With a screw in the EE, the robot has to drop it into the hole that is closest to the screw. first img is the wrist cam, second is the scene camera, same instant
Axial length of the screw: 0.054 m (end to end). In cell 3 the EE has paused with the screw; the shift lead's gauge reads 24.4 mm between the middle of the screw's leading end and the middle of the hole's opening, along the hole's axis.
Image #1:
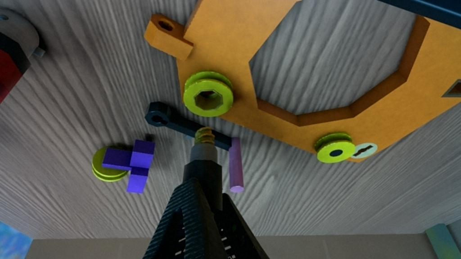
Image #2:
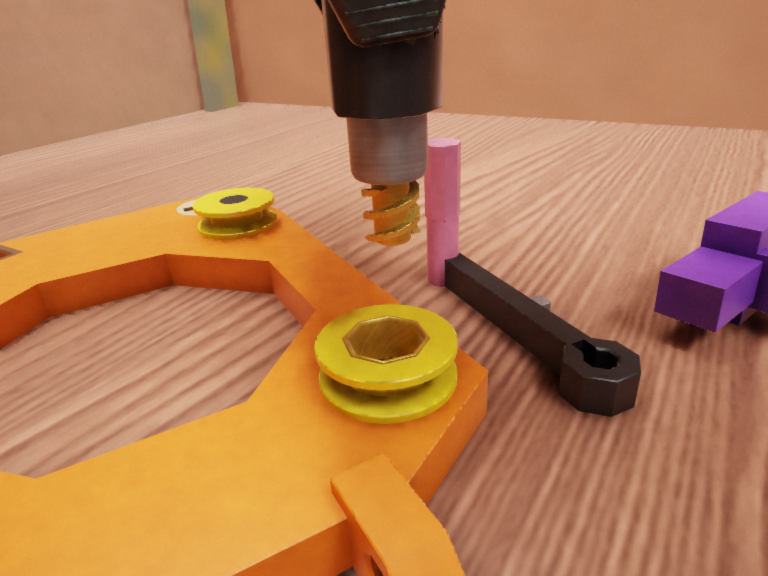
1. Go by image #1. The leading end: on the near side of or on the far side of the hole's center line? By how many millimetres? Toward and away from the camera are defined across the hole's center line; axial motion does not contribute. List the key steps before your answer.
Image #1: leading end at (205, 131), hole at (208, 100)
Image #2: leading end at (392, 239), hole at (385, 336)
Let g be the gap along the axis, d the offset away from image #1's camera, and s the offset to the right in image #1
s ≈ -1.6 mm
In image #1 it looks 19.0 mm out along the axis: 0.7 g + 0.72 d = 19.0
In image #2 it looks 2.9 mm across the axis (right is positive): 0.58 d - 0.81 s = 2.9
Solving: g = 24.3 mm, d = 2.8 mm
=> far side, 2.8 mm
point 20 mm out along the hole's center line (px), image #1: (207, 123)
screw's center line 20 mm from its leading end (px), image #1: (203, 157)
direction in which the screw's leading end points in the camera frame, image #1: [-0.03, -0.77, 0.64]
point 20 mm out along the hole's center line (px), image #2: (380, 260)
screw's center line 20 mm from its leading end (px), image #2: (388, 148)
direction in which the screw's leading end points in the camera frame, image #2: [0.05, 0.88, 0.47]
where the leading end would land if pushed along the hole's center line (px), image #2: (397, 333)
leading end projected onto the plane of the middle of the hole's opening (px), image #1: (206, 103)
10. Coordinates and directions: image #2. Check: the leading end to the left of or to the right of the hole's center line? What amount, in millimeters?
right, 2.9 mm
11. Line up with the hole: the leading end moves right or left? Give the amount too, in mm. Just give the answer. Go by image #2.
left, 2.9 mm
